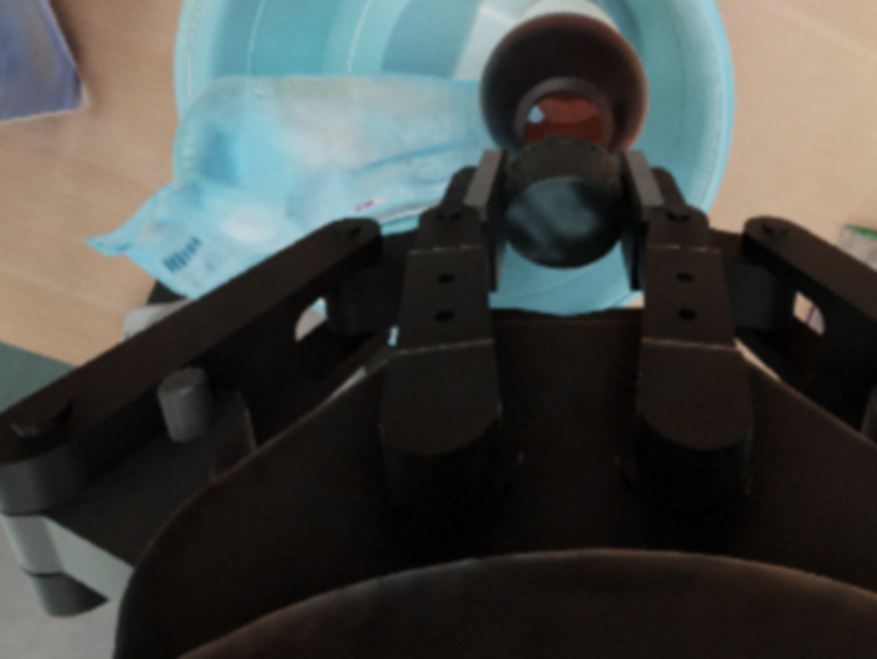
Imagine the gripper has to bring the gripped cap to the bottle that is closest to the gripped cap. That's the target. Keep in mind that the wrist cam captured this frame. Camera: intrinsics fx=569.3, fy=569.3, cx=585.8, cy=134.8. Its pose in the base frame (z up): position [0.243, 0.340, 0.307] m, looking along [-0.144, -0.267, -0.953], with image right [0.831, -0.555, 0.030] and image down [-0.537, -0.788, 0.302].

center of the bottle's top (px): x=564, y=126
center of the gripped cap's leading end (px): x=563, y=184
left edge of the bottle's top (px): x=514, y=125
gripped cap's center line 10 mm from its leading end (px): x=563, y=207
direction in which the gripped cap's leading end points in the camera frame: [-0.03, -0.52, 0.85]
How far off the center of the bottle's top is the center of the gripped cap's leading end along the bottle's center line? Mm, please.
Can't tell exactly from this far: probably 32 to 51 mm. A closer look would settle it.
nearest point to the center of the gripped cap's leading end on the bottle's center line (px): x=563, y=165
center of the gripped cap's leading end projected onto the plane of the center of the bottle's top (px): x=564, y=141
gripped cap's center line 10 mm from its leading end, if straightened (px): x=563, y=199
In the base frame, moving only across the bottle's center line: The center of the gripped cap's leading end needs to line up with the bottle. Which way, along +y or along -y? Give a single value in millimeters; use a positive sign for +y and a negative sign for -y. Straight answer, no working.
4.5
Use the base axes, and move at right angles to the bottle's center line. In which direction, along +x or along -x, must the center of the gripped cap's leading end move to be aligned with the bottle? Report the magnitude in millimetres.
2.8 mm +x
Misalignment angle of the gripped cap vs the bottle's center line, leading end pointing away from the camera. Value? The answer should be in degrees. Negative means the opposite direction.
-14
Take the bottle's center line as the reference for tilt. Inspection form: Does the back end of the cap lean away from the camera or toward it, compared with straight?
The back end leans 14° away from the camera.
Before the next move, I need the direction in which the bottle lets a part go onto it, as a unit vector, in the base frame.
[0.00, 0.00, -1.00]
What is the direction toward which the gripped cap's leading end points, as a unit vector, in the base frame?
[0.13, 0.20, -0.97]
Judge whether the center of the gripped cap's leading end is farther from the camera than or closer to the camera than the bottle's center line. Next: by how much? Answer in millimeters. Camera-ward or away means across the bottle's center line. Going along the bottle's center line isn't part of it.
5.3 mm farther
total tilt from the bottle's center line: 14 deg
